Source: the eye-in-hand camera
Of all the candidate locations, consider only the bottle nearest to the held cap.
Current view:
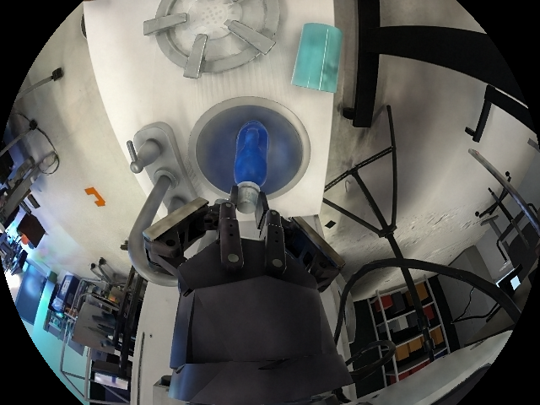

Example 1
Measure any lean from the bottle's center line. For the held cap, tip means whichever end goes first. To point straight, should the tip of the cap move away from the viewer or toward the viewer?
away
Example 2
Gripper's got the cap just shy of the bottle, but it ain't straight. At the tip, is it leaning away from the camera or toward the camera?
Toward
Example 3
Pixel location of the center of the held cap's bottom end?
(247, 189)
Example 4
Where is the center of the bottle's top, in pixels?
(250, 179)
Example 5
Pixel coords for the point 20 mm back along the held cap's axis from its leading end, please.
(246, 204)
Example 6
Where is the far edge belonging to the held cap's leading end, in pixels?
(247, 197)
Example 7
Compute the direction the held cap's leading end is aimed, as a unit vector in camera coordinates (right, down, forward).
[-0.01, -0.77, 0.64]
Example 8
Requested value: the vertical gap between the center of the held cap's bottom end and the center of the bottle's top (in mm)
17.2 mm
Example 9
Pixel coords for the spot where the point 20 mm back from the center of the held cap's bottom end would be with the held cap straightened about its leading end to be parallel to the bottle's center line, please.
(247, 203)
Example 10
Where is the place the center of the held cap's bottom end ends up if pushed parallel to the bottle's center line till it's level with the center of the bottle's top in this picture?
(248, 179)
